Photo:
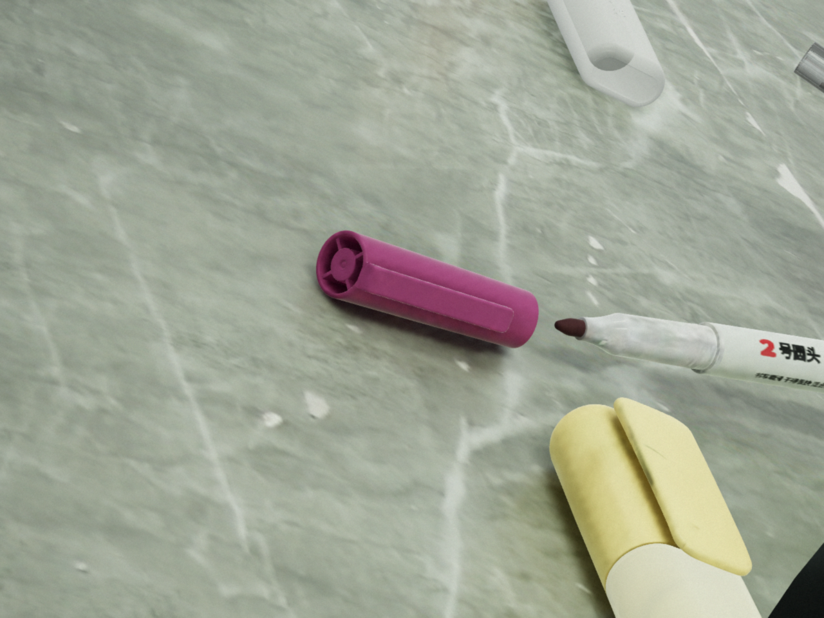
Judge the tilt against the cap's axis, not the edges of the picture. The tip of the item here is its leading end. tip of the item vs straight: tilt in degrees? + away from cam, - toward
+2°

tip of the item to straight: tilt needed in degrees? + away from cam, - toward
-2°

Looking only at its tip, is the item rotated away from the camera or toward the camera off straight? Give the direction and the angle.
Away from the camera, 2°

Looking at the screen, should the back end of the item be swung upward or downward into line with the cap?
downward

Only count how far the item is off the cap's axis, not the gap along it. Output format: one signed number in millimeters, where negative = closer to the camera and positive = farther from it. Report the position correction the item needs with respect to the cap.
2.6

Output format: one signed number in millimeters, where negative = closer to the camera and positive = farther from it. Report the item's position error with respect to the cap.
-2.6

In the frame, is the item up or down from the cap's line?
It's up from the line in the frame.
